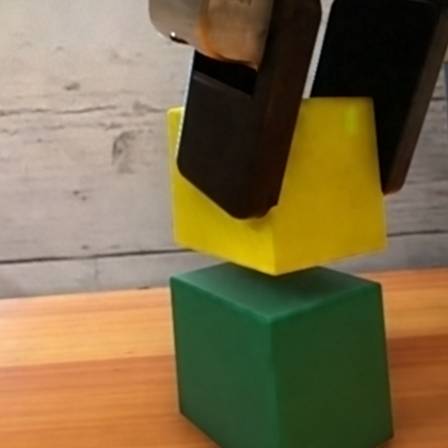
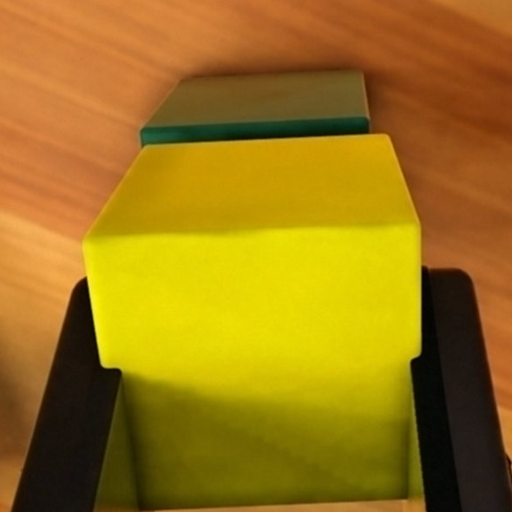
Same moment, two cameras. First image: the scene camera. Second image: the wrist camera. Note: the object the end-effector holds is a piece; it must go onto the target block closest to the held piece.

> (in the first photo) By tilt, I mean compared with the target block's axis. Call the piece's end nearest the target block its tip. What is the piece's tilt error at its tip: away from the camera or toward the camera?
The tip is off by 2° toward the camera.
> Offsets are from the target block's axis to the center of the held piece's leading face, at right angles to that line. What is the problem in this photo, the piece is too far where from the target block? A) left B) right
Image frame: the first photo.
B
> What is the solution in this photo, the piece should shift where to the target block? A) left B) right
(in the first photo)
A
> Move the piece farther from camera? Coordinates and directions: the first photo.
No
